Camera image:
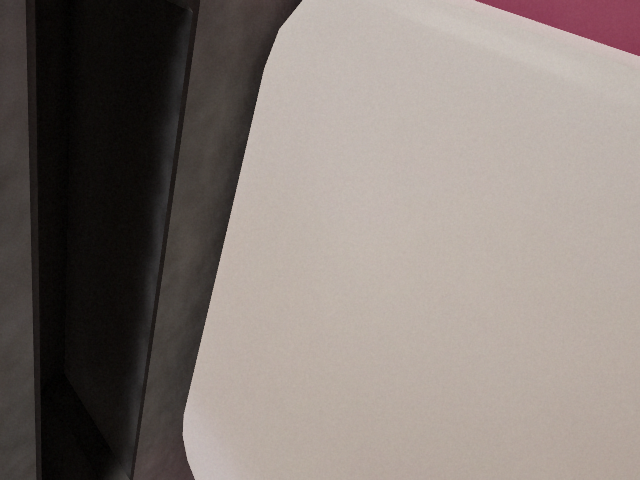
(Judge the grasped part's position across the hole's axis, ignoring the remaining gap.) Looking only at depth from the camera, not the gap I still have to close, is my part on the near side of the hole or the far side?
It's on the far side.
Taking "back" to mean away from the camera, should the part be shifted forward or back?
forward
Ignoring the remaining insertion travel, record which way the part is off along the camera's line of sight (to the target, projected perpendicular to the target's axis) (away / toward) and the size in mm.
Away, 7.3 mm
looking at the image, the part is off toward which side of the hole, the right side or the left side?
the right side
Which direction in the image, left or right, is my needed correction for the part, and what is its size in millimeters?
Left, 18.4 mm
